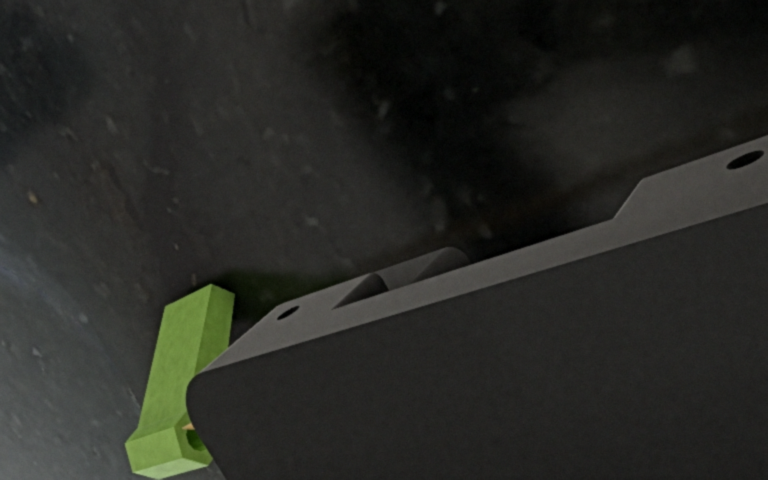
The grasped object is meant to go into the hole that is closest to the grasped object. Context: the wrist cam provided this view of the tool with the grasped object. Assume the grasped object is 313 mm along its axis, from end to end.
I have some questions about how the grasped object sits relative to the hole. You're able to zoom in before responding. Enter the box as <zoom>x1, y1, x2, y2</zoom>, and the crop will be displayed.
<zoom>110, 360, 230, 480</zoom>
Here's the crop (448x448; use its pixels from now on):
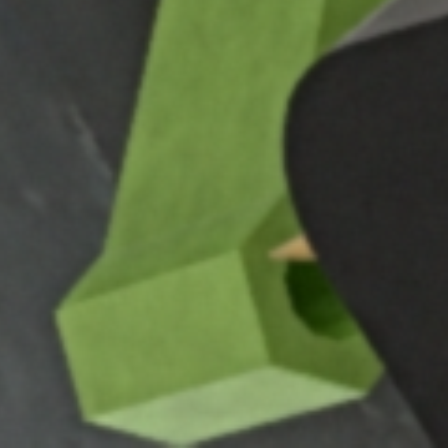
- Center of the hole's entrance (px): (335,280)
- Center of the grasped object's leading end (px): (271,255)
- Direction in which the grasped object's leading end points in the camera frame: [-0.71, 0.27, 0.65]
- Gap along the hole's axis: 1.0 mm
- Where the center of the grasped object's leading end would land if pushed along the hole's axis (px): (264,257)
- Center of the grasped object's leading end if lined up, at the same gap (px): (342,278)

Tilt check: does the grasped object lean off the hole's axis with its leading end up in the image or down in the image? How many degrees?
Can't tell exactly from this view: somewhere between 18° up and 11° down. I'd look again from closer, or from another side.

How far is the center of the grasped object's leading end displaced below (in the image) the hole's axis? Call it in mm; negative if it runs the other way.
-3.5

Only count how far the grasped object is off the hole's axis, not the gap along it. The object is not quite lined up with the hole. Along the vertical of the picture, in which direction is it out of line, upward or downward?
Upward

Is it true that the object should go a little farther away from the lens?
Yes

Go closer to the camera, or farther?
Farther.

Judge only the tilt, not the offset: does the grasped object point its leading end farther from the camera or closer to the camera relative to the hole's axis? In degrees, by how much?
Unclear from this view: probably between 12° closer and 17° farther. A closer look or another angle would help.
